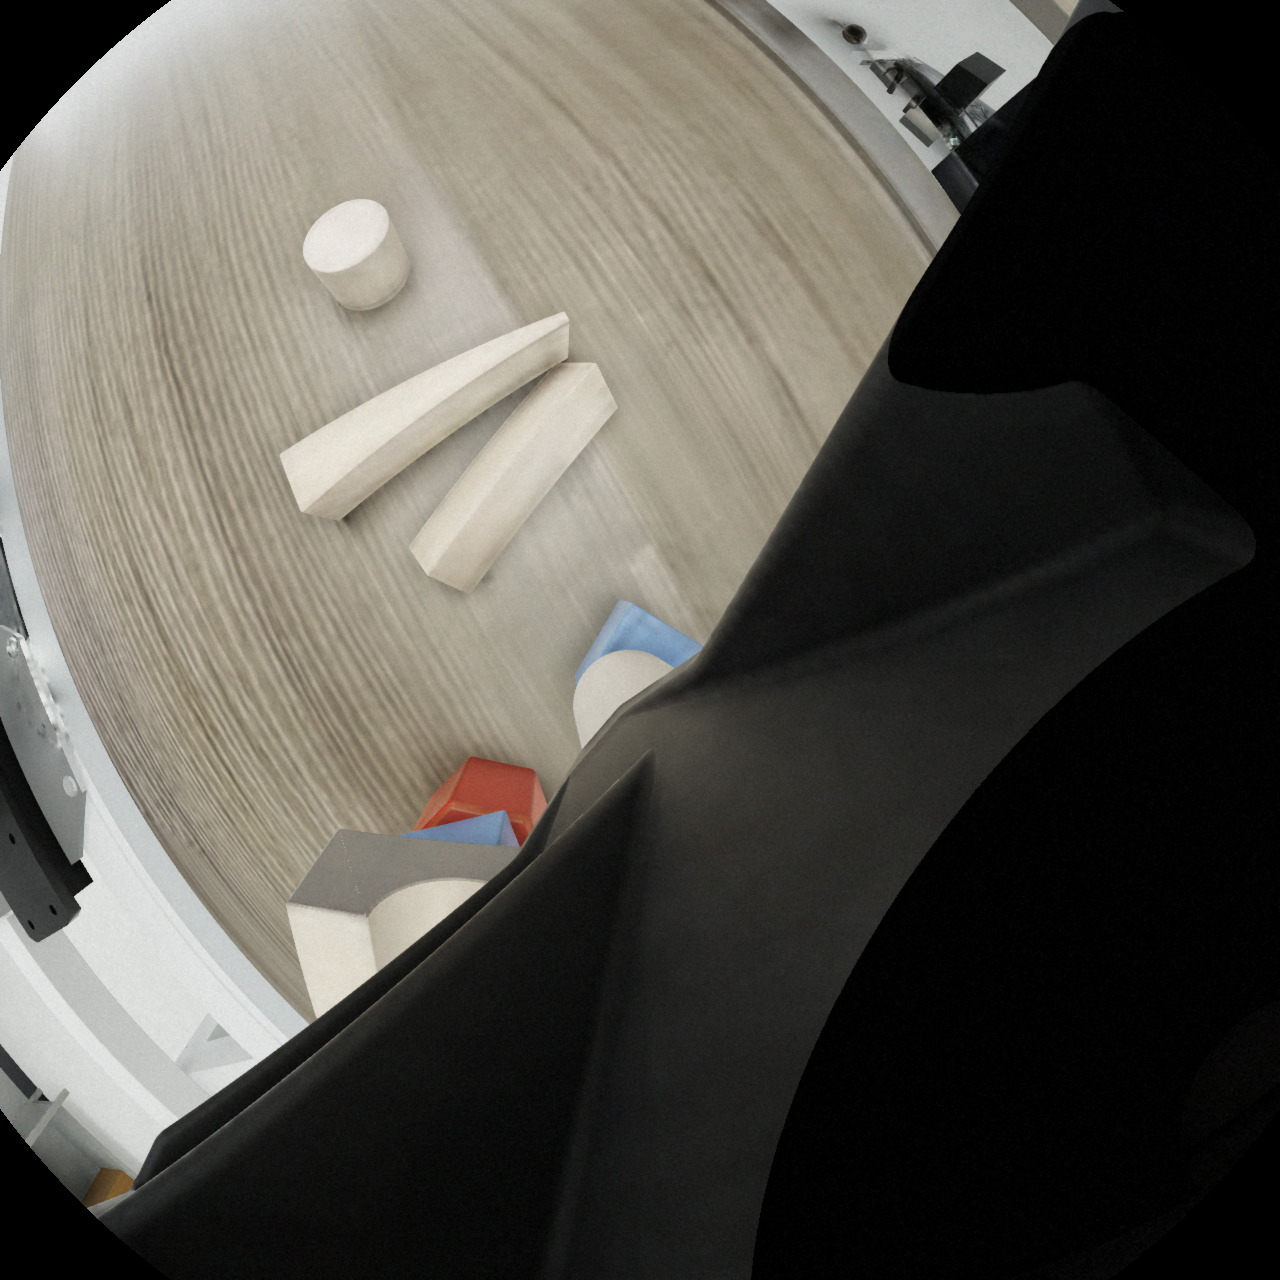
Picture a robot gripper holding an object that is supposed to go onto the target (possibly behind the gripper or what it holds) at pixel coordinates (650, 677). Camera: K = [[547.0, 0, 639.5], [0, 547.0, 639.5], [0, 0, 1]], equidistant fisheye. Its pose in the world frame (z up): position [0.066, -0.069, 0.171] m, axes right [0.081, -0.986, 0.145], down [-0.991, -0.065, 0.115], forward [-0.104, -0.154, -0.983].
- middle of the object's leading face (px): (628, 704)
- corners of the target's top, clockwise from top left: (632, 602), (723, 657), (668, 747), (575, 696)
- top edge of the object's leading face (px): (628, 649)
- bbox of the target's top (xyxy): [575, 602, 723, 747]
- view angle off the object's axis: 15°
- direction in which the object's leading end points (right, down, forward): [-0.17, -0.10, 0.98]
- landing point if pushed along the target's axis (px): (627, 702)

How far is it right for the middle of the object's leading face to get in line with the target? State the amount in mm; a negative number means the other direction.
6.3

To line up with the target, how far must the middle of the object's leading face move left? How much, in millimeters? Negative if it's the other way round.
-6.3

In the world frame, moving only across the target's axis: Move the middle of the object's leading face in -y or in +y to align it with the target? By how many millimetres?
-y, 5.7 mm

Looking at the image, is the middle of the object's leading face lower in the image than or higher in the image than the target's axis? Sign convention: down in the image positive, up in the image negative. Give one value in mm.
6.8

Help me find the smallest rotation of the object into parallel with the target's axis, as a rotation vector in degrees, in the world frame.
[-1, -1, 0]

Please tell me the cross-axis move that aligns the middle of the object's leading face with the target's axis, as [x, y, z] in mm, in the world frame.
[7.3, -5.7, 0.0]

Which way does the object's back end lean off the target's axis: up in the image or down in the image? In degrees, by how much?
up, 1°
